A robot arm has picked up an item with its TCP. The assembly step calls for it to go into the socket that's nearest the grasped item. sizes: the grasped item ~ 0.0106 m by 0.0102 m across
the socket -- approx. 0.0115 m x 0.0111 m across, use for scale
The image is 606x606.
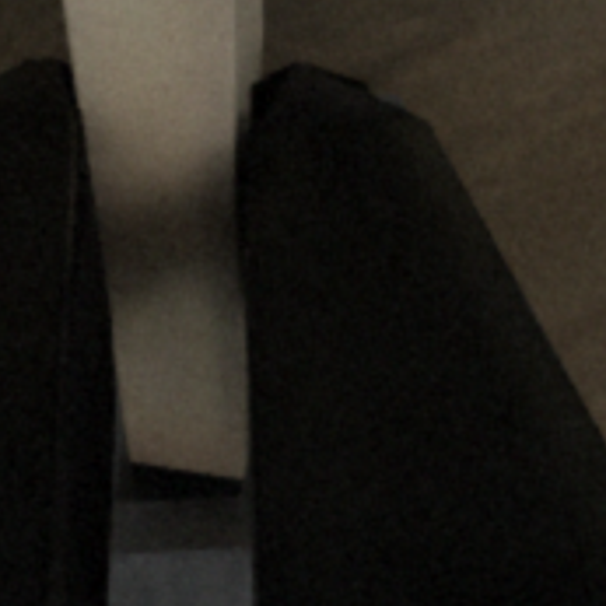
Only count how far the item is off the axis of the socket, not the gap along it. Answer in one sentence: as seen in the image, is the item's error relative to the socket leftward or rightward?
Its error is rightward.
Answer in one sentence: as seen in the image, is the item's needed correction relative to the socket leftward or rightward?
Its needed correction is leftward.
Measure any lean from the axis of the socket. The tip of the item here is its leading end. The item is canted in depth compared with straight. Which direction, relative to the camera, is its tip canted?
Away from the camera
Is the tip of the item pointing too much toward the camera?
No
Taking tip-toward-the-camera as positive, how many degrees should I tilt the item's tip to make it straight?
20 degrees
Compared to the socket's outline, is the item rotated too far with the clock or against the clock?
with
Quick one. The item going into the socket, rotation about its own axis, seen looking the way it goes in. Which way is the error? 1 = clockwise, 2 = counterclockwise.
1
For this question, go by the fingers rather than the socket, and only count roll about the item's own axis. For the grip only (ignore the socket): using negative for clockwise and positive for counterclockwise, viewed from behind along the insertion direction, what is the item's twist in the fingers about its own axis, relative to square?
-12°
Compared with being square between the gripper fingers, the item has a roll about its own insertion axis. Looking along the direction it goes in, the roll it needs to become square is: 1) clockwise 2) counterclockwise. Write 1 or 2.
2
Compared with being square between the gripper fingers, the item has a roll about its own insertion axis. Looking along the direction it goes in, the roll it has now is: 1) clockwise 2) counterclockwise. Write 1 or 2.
1
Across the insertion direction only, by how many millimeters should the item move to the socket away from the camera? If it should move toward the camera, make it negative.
+3 mm
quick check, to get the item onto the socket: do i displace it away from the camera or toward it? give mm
away from the camera, 3 mm
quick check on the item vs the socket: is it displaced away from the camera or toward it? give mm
toward the camera, 3 mm
